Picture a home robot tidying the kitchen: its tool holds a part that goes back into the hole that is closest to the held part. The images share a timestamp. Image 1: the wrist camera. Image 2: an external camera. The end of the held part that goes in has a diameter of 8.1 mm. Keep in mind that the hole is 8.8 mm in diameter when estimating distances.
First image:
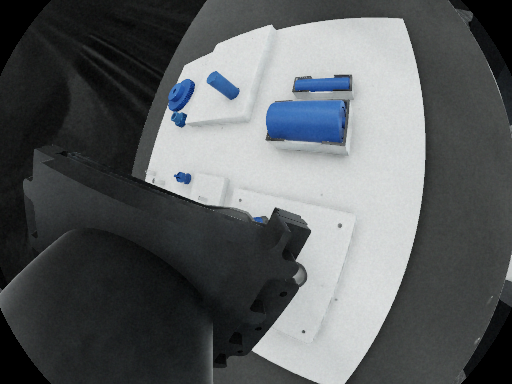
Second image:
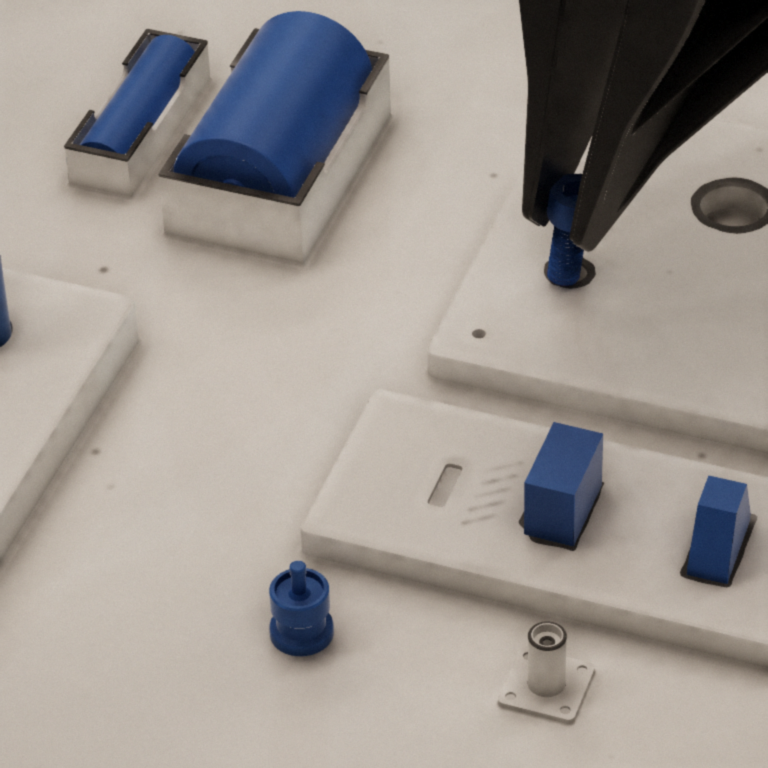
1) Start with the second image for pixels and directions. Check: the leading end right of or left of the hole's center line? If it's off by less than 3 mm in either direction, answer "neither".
neither
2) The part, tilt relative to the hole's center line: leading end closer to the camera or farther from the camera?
farther
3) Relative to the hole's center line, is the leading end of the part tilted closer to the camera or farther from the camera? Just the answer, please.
farther
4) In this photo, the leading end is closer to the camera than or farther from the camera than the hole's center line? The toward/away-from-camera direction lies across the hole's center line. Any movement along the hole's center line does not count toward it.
closer
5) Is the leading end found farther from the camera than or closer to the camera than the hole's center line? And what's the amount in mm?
closer, 3.3 mm
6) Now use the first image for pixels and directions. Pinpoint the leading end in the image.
(258, 221)
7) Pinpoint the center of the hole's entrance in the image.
(262, 223)
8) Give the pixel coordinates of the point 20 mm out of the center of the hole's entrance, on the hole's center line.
(249, 223)
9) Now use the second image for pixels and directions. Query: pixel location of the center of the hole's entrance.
(569, 271)
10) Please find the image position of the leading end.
(563, 276)
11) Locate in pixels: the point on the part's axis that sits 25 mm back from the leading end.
(574, 202)
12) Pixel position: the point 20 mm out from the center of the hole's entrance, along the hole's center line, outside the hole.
(570, 208)
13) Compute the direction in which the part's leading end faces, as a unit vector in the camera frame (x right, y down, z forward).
[-0.07, 0.69, 0.72]
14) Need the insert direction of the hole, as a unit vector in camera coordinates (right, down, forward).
[0.03, 0.74, 0.68]
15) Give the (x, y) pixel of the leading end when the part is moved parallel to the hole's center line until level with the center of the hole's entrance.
(563, 279)
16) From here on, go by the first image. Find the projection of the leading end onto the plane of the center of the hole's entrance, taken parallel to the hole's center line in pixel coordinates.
(259, 221)
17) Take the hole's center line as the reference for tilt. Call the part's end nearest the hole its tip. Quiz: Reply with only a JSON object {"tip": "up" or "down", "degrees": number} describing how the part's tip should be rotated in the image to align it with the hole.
{"tip": "down", "degrees": 5.7}
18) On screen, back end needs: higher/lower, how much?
Higher, 5.7°
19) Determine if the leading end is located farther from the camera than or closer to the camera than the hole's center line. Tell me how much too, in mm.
farther, 3.3 mm
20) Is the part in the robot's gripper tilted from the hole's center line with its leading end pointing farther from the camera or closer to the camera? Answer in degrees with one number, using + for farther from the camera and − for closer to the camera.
-3.2
